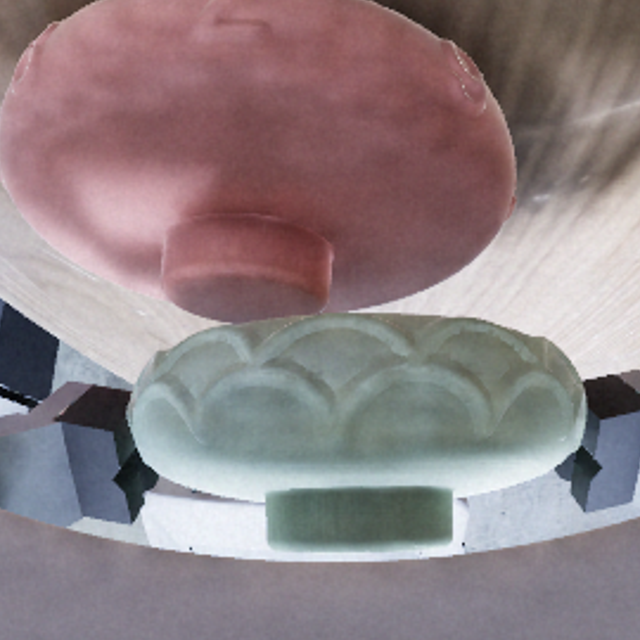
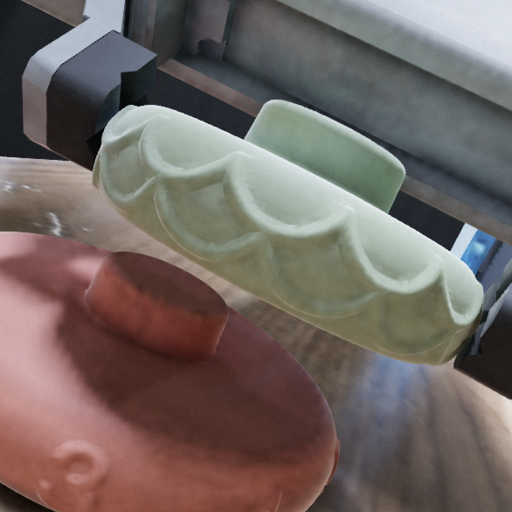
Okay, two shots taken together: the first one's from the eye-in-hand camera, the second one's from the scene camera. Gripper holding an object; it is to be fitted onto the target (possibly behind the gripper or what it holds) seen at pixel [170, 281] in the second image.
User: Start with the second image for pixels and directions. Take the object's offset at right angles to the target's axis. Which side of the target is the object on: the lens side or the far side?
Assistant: the lens side
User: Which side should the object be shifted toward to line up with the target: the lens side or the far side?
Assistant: the far side
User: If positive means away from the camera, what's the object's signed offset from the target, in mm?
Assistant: -12.3 mm
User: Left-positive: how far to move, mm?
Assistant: 14.4 mm
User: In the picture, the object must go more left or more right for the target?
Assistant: More left
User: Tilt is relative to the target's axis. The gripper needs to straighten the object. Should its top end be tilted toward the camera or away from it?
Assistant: toward
